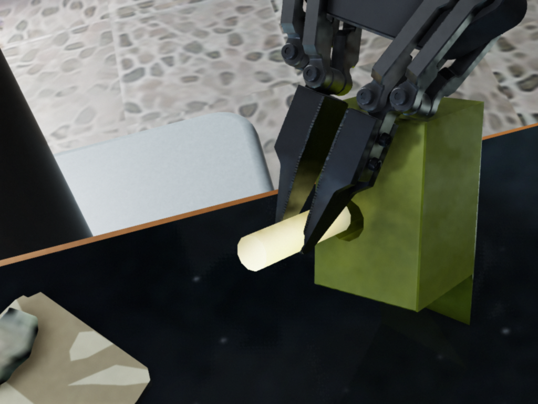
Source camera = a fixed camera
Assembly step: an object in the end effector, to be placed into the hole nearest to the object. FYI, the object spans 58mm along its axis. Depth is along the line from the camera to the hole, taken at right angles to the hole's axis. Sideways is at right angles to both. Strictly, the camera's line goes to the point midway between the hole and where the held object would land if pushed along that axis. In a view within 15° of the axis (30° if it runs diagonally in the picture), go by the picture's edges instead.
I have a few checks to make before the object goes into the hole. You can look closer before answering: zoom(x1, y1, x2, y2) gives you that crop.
zoom(280, 160, 410, 290)
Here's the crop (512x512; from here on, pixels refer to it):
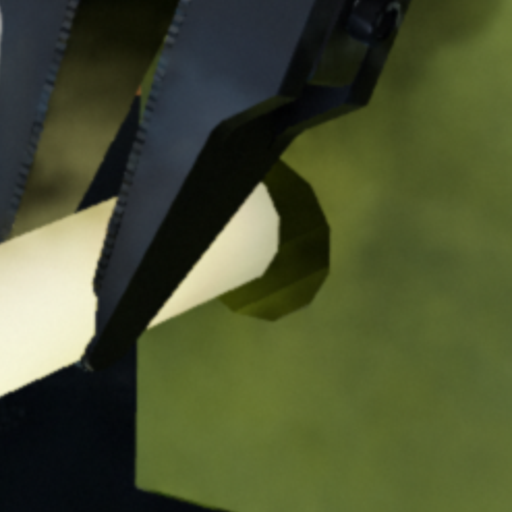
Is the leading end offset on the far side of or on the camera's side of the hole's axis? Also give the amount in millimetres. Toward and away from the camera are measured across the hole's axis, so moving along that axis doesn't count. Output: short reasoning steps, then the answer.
Leading end at (224, 222), hole at (254, 235)
Gap along the axis ≈ 6.8 mm
Pushed straight in, it lands at (258, 206)
Its miss has a component of 15.0 px towards the camera
Scale that way ≈ 7.48 px/mm
Offset = 15.0 / 7.48 = 2.0 mm
=> 2.0 mm to the camera's side
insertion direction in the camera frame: [0.60, -0.23, 0.76]
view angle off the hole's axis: 36°
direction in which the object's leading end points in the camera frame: [0.60, -0.22, 0.77]
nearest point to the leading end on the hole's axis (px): (220, 250)
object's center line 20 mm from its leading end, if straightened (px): (117, 270)
